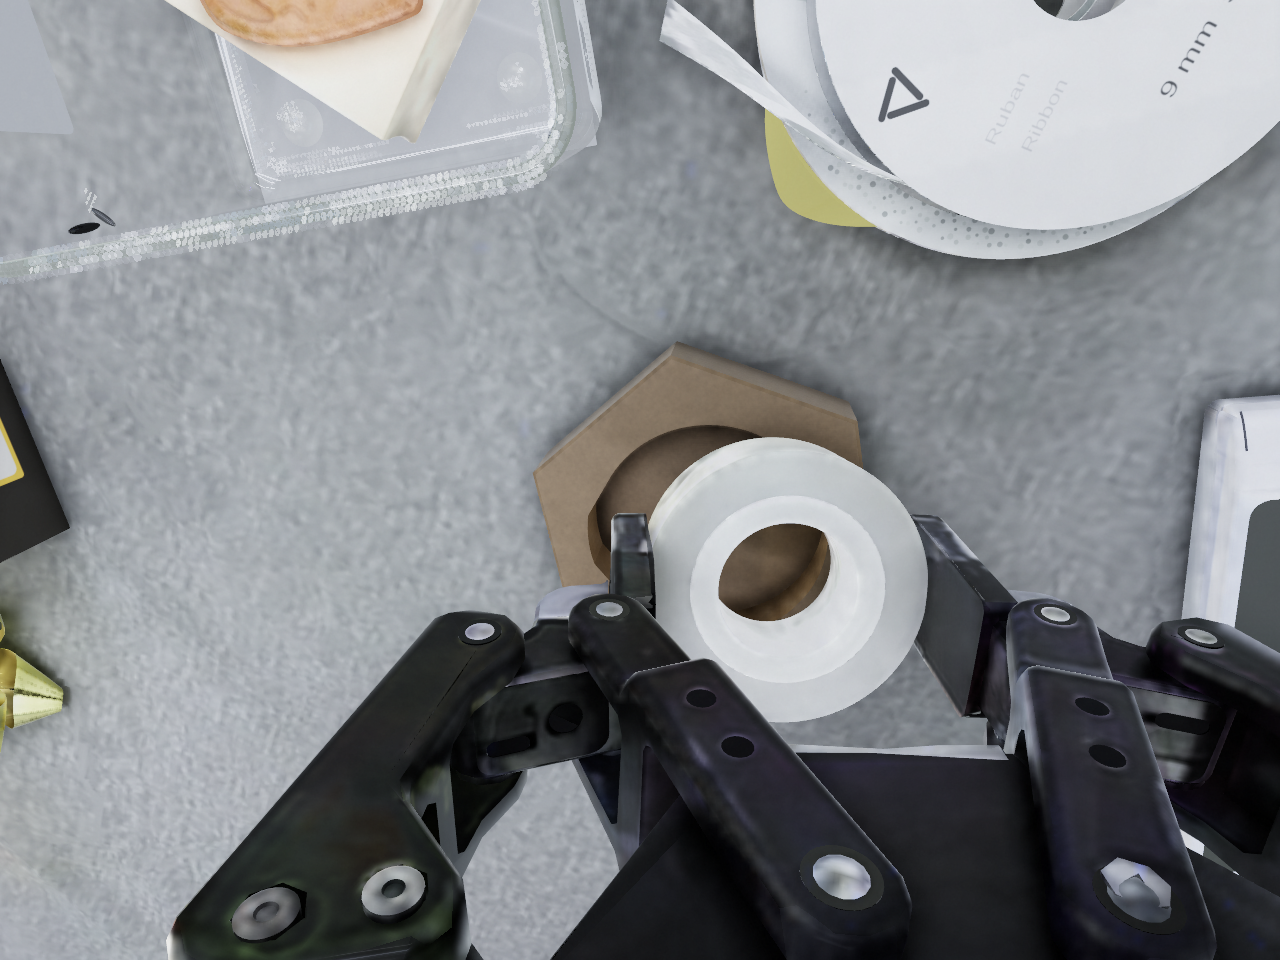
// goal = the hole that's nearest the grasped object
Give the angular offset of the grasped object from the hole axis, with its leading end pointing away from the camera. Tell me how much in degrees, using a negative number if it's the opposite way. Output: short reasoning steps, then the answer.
Leading end at [763, 562]
10 mm back along its center line: [772, 576]
If it were straight, that would be at [764, 584]
The difference has a component of 7.8 px toward the camera
At about 4.52 px/mm, that's 7.8 / 4.52 = 1.7 mm
Its tail end leans asin(1.7 / 10) = 10° that way, so its leading end points away from the camera
=> 10
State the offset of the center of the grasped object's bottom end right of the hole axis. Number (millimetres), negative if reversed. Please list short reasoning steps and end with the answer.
Leading end at [763, 562], hole at [705, 535]
Gap along the axis ≈ 18.3 mm
Pushed straight in, it lands at [762, 527]
Its miss has a component of 56.2 px right
Scale that way ≈ 4.32 px/mm
Offset = 56.2 / 4.32 = 13.0 mm
=> 13.0
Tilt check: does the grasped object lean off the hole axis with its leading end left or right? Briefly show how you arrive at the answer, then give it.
Leading end at [763, 562]
10 mm back along its center line: [772, 576]
If it were straight, that would be at [764, 584]
The difference has a component of 7.7 px right
At about 5.09 px/mm, that's 7.7 / 5.09 = 1.5 mm
Its tail end leans asin(1.5 / 10) = 9° that way, so its leading end points left
=> left
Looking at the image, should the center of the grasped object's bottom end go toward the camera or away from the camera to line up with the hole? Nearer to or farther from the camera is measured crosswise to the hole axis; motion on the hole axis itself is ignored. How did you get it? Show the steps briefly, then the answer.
Leading end at [763, 562], hole at [705, 535]
Gap along the axis ≈ 18.3 mm
Pushed straight in, it lands at [762, 527]
Its miss has a component of 10.3 px toward the camera
Scale that way ≈ 3.94 px/mm
Offset = 10.3 / 3.94 = 2.6 mm
=> away
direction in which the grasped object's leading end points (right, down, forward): [-0.03, -0.18, 0.98]
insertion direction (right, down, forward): [0.12, -0.34, 0.93]
